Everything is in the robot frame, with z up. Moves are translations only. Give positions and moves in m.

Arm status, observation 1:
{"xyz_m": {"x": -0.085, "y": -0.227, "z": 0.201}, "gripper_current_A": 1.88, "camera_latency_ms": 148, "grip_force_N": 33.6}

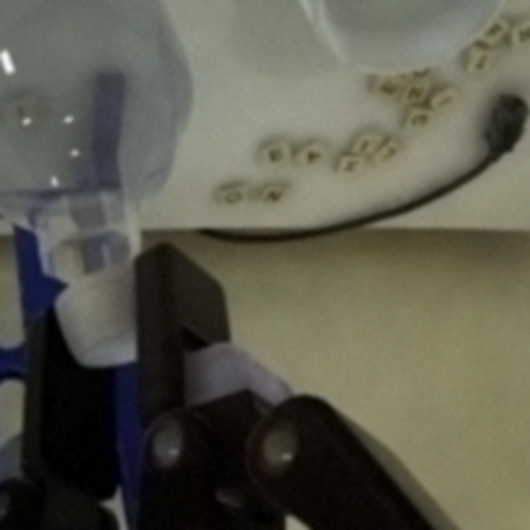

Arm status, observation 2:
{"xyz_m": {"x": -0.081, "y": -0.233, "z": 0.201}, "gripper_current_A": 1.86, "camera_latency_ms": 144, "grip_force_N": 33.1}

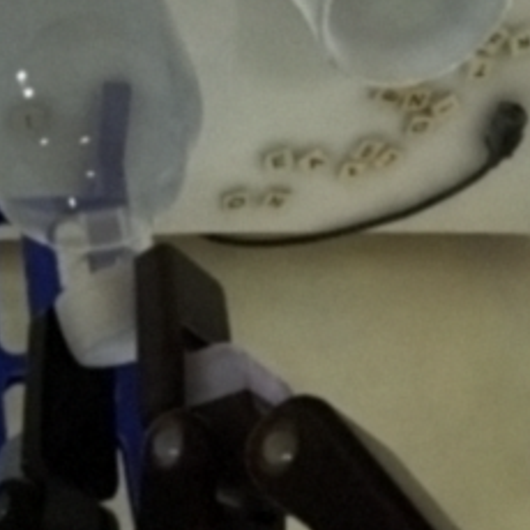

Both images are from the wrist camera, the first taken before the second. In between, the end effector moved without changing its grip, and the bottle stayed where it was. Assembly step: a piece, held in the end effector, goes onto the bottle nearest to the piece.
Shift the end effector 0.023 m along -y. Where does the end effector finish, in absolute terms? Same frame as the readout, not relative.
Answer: {"x": -0.081, "y": -0.256, "z": 0.201}
